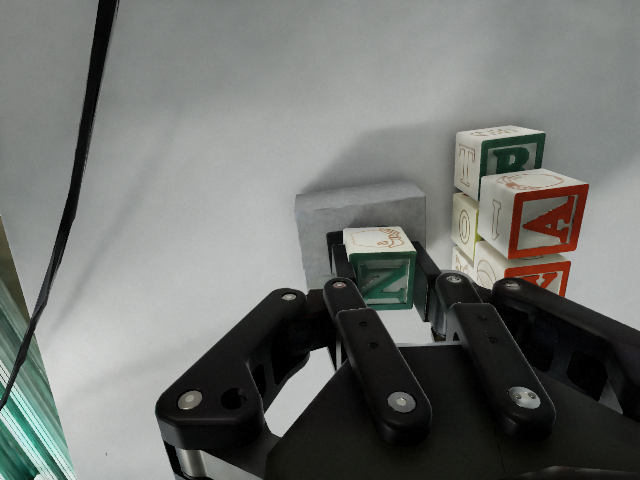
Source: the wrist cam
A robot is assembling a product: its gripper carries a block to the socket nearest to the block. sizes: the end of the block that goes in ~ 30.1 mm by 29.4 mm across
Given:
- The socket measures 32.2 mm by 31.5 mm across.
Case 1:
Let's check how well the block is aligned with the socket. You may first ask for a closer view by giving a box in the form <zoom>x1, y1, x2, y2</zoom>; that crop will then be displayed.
<zoom>300, 180, 440, 320</zoom>
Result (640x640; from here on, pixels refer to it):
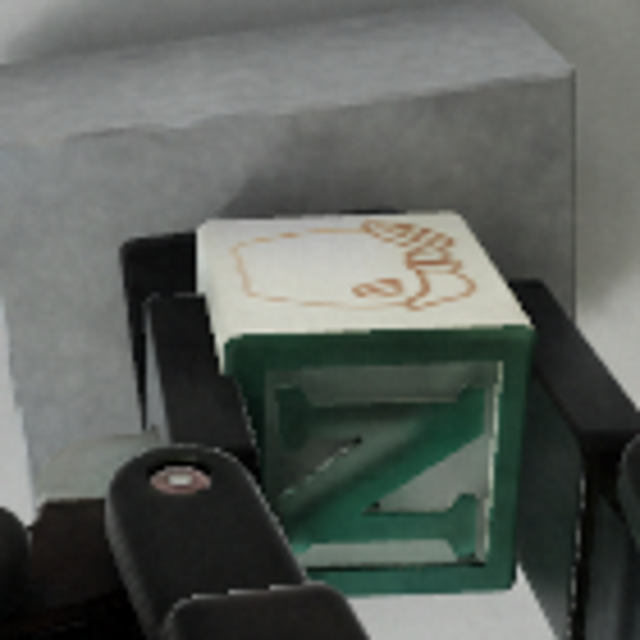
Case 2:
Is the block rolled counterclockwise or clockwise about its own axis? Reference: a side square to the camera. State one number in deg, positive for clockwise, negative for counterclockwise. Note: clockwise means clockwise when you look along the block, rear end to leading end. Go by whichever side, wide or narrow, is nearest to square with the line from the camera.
20
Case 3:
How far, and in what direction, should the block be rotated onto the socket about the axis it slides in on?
5 degrees counterclockwise
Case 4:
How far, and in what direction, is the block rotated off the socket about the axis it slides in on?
5 degrees clockwise
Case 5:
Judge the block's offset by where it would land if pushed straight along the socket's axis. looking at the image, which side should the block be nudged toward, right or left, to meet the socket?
left
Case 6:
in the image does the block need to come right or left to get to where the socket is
left
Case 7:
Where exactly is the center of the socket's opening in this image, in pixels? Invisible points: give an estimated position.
[271, 351]
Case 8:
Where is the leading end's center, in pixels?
[325, 335]
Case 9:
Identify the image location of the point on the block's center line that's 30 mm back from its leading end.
[376, 471]
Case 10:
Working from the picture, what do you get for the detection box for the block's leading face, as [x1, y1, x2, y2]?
[196, 207, 462, 455]
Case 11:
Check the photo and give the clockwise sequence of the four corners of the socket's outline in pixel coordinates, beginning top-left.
[117, 240], [401, 204], [414, 455], [150, 488]
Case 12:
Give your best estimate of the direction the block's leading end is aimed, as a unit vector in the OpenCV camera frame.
[-0.03, -0.40, 0.92]
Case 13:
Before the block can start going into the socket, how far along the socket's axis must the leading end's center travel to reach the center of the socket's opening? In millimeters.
0.3 mm
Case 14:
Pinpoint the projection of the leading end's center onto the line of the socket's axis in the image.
[271, 353]
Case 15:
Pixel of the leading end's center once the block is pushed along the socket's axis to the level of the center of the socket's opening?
[325, 334]
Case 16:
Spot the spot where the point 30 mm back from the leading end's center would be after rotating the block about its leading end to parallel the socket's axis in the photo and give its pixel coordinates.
[377, 472]
